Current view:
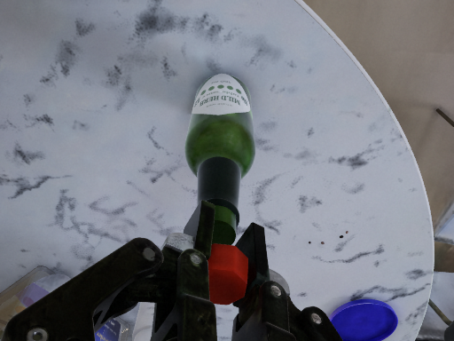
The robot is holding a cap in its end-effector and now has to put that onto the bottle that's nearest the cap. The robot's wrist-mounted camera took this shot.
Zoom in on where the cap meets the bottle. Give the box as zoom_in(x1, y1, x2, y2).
zoom_in(160, 180, 300, 320)
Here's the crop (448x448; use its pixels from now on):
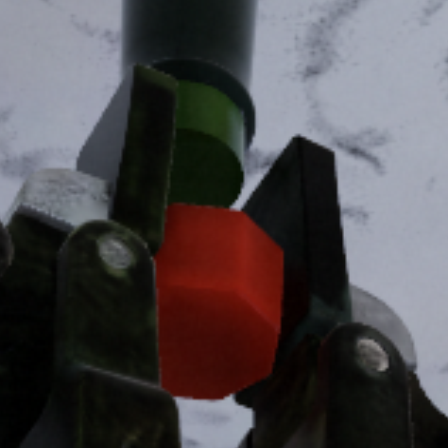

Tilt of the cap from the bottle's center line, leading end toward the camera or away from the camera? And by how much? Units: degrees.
0.3° away

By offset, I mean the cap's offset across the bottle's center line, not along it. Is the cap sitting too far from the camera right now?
No
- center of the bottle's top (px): x=180, y=178
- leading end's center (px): x=198, y=265
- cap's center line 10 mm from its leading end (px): x=195, y=320
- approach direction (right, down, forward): [0.01, -0.54, 0.84]
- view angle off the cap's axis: 45.6°
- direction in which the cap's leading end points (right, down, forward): [0.03, -0.53, 0.84]

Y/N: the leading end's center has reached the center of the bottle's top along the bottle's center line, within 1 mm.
no
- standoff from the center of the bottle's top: 20.0 mm
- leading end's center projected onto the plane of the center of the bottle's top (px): x=201, y=170
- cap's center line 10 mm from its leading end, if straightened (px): x=196, y=320
